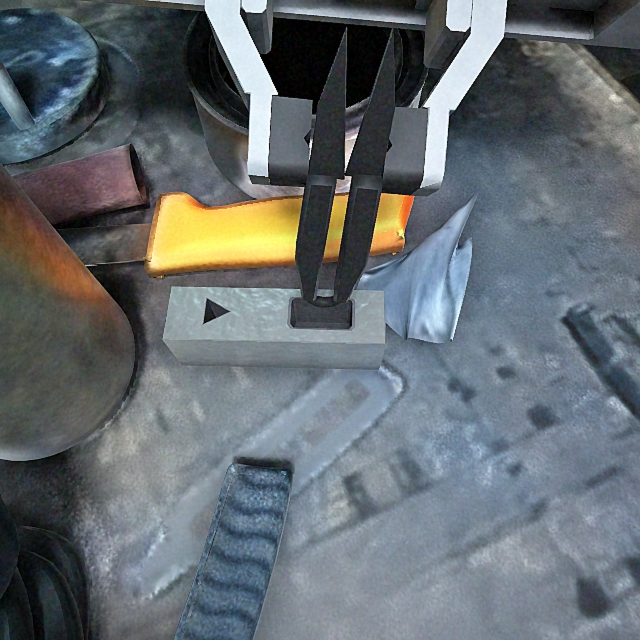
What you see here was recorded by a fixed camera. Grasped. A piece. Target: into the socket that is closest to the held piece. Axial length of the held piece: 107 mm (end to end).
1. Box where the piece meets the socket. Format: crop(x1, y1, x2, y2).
crop(190, 170, 390, 370)
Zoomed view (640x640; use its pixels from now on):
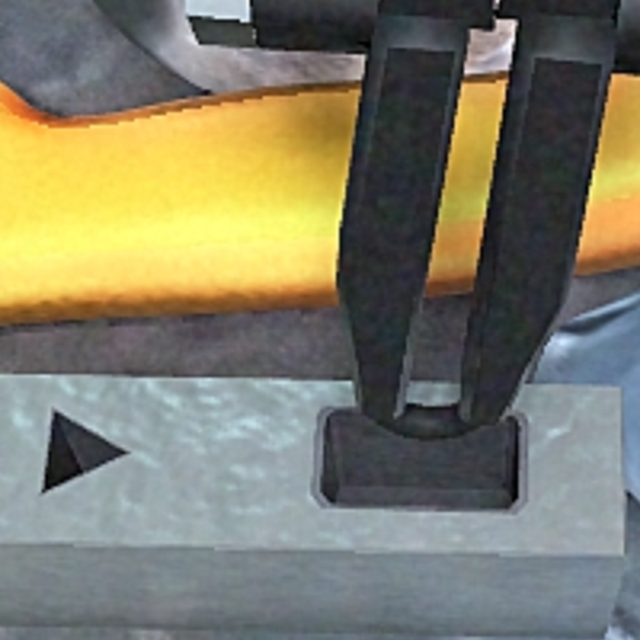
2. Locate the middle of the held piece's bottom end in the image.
(425, 430)
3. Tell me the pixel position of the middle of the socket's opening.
(421, 459)
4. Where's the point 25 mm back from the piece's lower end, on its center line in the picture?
(444, 318)
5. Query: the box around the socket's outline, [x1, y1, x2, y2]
[319, 410, 519, 509]
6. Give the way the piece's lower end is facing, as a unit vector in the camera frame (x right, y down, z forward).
[-0.07, 0.42, 0.90]
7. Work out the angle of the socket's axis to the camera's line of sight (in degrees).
26
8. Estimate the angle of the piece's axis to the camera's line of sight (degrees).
27
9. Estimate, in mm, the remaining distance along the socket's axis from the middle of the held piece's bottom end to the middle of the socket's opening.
2.9 mm
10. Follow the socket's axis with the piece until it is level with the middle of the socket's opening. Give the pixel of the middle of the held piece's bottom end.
(425, 441)
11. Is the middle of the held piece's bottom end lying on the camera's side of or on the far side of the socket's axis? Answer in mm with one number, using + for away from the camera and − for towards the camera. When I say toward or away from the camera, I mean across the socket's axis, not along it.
2.2
